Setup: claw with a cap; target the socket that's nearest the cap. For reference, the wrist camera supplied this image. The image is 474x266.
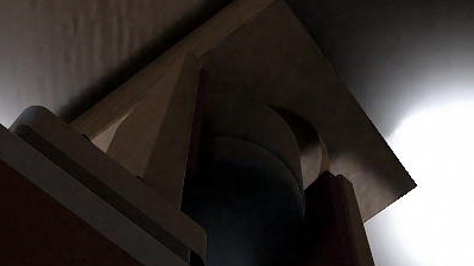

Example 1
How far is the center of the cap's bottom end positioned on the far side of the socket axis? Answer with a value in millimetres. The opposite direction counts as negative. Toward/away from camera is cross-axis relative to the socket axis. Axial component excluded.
-10.9

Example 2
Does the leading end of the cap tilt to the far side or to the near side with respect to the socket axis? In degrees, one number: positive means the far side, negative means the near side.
-7

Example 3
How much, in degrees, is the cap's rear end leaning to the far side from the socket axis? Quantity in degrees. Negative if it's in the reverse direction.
7

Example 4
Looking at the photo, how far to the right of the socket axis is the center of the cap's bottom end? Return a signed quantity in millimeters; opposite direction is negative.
-6.8

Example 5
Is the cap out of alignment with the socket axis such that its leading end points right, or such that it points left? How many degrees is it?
Right, 8 degrees

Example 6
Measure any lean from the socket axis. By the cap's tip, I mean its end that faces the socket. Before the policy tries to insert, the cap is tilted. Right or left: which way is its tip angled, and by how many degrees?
Right, 8 degrees

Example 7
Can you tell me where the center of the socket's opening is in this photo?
(259, 172)

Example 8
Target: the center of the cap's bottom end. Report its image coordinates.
(223, 163)

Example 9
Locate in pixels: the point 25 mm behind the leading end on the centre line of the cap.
(219, 226)

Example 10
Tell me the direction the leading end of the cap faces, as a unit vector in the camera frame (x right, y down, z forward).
[0.09, -0.42, 0.90]

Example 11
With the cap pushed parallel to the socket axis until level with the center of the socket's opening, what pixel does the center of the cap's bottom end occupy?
(216, 137)
